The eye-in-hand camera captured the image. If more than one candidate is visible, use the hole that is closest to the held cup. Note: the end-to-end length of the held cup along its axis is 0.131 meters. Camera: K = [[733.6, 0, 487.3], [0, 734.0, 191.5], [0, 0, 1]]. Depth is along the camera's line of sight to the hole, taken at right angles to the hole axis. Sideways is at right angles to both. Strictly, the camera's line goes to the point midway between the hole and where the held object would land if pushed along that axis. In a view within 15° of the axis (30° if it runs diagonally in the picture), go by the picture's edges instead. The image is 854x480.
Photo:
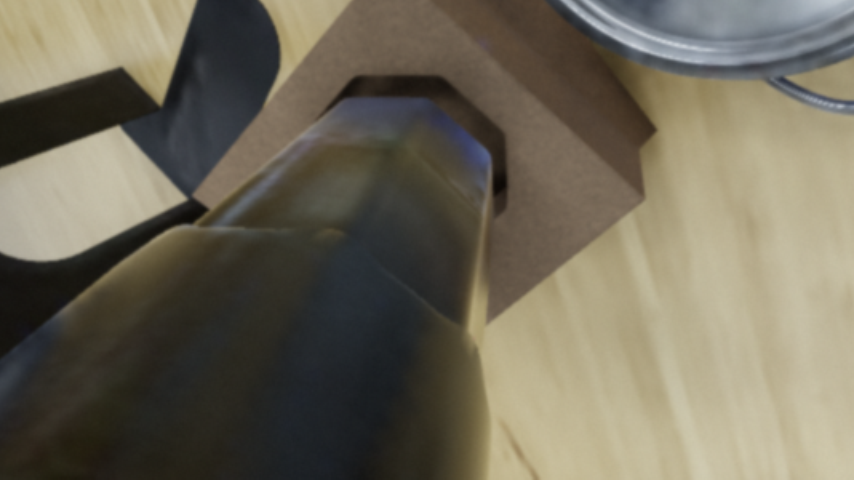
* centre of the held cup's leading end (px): (398,186)
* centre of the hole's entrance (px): (407,169)
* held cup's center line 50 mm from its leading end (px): (341,296)
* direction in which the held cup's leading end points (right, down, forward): [0.13, -0.46, 0.88]
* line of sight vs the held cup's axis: 30.8°
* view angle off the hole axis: 30.2°
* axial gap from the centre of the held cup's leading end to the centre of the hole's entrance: 18 mm
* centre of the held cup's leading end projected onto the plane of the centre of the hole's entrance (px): (412,155)
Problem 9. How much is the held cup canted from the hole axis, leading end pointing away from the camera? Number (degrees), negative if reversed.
1.0
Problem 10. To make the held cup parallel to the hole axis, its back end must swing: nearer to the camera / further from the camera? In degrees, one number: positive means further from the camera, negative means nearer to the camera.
1.0
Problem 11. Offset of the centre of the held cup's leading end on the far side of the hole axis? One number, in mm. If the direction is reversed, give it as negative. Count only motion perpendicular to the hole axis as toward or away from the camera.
-5
